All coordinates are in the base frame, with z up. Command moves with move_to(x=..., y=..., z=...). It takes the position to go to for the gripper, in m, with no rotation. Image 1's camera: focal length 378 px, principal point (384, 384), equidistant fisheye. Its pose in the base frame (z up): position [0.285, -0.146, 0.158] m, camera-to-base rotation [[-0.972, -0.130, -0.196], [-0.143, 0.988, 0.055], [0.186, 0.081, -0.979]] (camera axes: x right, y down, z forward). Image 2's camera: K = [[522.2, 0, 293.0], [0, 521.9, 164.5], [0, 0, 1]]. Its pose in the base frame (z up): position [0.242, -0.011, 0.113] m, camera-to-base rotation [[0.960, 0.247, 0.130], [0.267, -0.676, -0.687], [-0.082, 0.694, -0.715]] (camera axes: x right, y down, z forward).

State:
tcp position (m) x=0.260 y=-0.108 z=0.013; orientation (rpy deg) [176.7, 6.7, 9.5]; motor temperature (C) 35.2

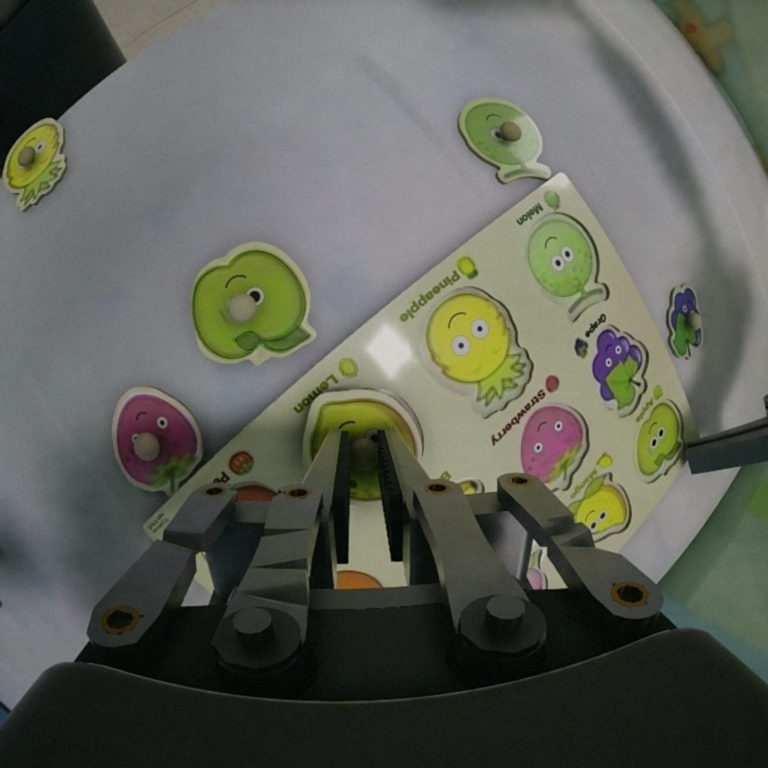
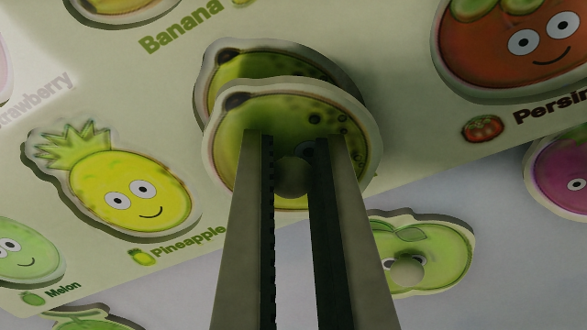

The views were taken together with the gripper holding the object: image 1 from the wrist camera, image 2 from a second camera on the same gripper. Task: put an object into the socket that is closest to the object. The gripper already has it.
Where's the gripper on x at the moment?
0.260 m

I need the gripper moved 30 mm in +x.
move_to(x=0.290, y=-0.108, z=0.013)

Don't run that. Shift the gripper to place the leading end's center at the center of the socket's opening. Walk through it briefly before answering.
Now at x=0.260 y=-0.108 z=0.013
Move by x=-0.005 y=0.001 z=-0.012
x: 0.260 - 0.005 = 0.255
y: -0.108 + 0.001 = -0.107
z: 0.013 - 0.012 = 0.001
Answer: move_to(x=0.255, y=-0.107, z=0.001)
